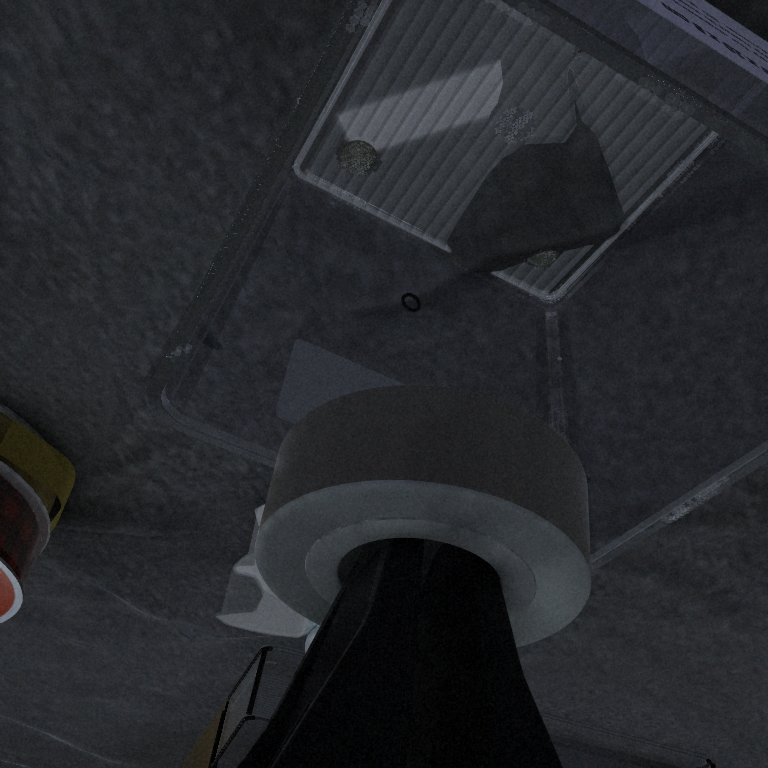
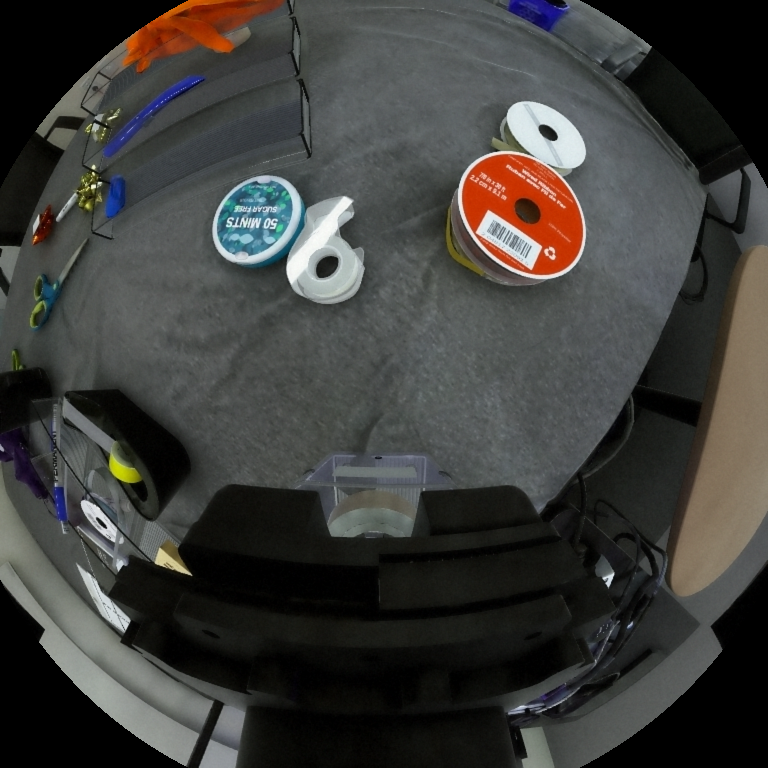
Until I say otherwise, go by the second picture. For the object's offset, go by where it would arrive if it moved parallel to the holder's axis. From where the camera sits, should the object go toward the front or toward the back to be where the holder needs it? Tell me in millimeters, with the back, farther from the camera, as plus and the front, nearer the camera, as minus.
+25.0 mm

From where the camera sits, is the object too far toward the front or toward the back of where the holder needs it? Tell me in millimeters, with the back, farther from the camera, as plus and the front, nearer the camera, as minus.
-25.0 mm

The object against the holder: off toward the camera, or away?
toward the camera
